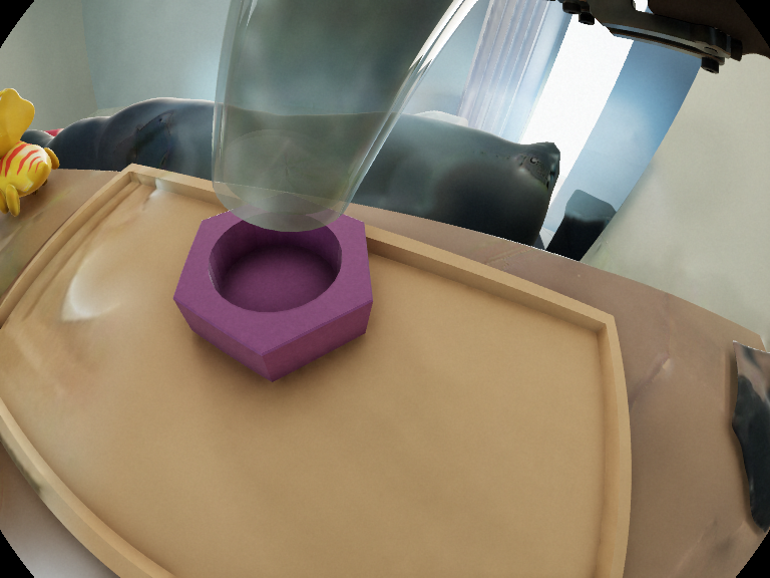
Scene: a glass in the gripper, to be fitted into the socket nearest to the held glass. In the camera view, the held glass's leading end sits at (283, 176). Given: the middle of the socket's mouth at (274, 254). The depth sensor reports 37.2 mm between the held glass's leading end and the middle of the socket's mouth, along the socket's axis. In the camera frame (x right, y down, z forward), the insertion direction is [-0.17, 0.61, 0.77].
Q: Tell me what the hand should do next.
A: Tilt the glass's top 12° left and 10° farther from the camera, pivoting on its leading end. Shift the glass 6.9 mm left and 8.3 mm closer to the camera. Then guide it straight in.

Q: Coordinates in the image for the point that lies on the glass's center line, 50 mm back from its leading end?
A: (318, 65)

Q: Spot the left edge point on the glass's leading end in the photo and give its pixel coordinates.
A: (211, 172)

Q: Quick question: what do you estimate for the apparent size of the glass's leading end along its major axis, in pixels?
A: 141 px

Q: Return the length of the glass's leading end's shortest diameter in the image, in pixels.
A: 94 px

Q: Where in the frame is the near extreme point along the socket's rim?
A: (280, 311)

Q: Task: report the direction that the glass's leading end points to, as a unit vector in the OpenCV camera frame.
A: [-0.41, 0.49, 0.77]

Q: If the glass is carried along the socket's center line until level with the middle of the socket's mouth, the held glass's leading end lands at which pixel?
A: (287, 240)

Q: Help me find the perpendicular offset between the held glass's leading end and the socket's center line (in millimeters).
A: 10.8 mm
